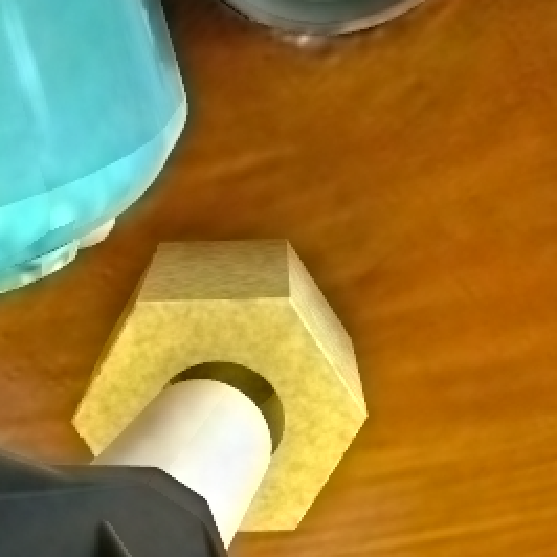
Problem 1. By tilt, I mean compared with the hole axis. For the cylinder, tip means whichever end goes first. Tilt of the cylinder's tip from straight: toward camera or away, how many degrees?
Away, 4°
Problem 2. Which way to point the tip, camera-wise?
Toward the camera.
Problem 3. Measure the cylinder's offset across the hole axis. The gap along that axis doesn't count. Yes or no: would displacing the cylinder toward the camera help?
No
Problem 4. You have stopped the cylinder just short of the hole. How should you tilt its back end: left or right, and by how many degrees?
Right, 11°
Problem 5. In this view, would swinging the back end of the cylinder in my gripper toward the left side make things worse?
Yes
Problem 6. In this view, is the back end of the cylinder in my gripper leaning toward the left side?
Yes
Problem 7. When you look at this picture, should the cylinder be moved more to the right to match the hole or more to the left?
right
